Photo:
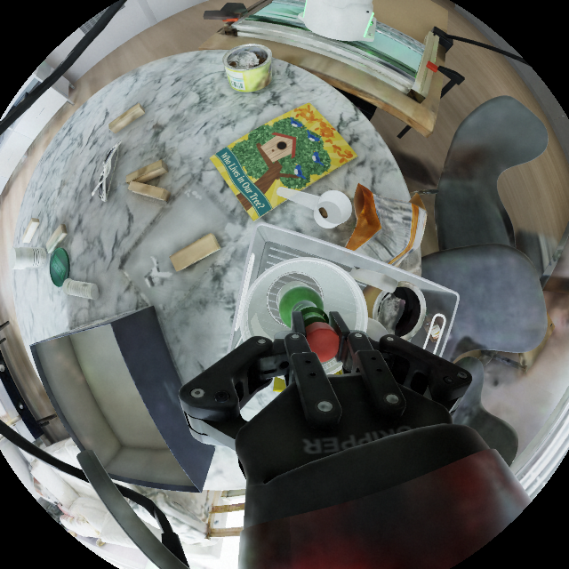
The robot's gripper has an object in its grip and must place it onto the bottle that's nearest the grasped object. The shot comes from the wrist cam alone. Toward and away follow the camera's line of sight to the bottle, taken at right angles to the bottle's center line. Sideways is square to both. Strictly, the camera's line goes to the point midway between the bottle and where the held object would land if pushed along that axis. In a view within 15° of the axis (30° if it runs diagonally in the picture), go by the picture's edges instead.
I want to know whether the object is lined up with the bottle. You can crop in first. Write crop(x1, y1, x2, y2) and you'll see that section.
crop(270, 290, 370, 390)
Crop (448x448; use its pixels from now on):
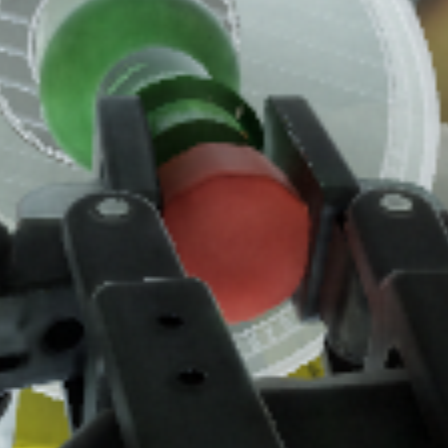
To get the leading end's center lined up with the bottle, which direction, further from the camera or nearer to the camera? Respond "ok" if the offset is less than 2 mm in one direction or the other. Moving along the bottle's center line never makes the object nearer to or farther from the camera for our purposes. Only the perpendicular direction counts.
nearer
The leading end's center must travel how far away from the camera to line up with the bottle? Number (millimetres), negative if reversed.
-5
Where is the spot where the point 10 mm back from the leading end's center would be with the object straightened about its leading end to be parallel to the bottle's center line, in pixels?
(226, 237)
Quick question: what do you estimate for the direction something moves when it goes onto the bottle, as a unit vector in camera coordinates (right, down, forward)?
[-0.02, -0.08, 1.00]
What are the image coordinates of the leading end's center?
(215, 215)
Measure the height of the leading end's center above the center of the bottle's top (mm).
2
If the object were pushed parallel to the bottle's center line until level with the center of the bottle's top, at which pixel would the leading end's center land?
(213, 211)
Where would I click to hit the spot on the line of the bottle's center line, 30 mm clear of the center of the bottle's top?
(234, 251)
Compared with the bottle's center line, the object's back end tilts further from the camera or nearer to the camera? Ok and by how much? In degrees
3 degrees further
